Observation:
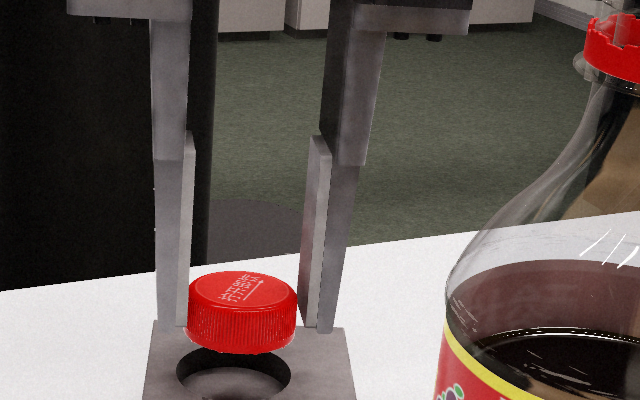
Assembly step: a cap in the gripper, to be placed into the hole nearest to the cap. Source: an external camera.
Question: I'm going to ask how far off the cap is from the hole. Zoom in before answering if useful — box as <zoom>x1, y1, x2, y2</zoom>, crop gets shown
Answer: <zoom>140, 200, 340, 400</zoom>
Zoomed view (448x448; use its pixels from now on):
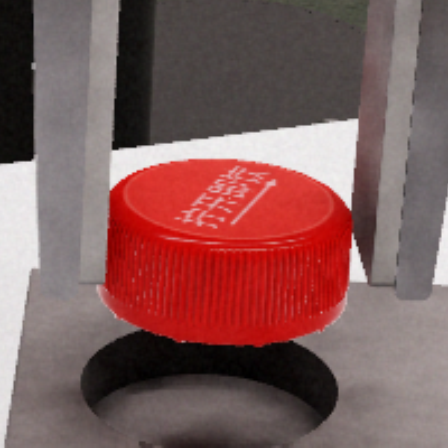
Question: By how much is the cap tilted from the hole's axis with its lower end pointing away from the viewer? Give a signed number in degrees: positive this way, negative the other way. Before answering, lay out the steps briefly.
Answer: Lower end at (222, 295)
10 mm back along its center line: (227, 217)
If it were straight, that would be at (226, 220)
The difference has a component of 2.7 px away from the viewer
At about 3.78 px/mm, that's 2.7 / 3.78 = 0.7 mm
Its rear end leans asin(0.7 / 10) = 4° that way, so its lower end points toward the viewer
Answer: -4
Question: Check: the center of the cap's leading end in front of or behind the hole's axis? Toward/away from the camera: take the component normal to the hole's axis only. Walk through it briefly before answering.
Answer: Lower end at (222, 295), hole at (209, 384)
Gap along the axis ≈ 14.6 mm
Pushed straight in, it lands at (215, 402)
Its miss has a component of 17.0 px toward the viewer
Scale that way ≈ 4.18 px/mm
Offset = 17.0 / 4.18 = 4.1 mm
Answer: In front
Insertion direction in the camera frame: [-0.08, 0.93, 0.36]
